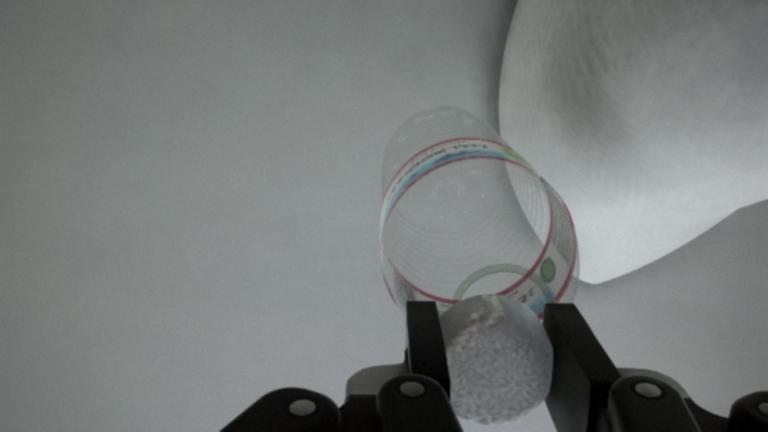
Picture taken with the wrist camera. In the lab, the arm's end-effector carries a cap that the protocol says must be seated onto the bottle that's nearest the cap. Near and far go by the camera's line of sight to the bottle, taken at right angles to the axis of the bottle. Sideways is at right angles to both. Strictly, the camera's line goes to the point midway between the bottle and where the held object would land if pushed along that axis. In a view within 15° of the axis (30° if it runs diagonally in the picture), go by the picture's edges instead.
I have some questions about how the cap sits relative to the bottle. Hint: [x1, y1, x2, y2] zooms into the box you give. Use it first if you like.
[310, 180, 560, 430]
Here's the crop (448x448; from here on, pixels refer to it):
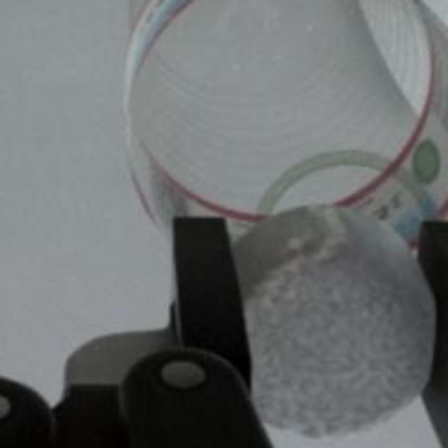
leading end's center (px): (316, 303)
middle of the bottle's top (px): (357, 271)
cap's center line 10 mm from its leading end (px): (329, 340)
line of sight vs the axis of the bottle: 28 deg
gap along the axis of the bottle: 1.0 cm
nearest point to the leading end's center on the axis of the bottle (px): (371, 306)
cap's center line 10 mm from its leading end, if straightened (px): (328, 341)
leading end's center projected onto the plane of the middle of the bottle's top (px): (305, 269)
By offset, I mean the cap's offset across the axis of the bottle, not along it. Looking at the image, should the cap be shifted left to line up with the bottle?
No
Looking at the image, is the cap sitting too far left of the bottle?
Yes
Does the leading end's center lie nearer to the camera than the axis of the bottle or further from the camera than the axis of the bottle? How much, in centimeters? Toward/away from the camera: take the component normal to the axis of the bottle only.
nearer, 0.3 cm
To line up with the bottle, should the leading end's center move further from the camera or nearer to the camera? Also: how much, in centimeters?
further, 0.3 cm
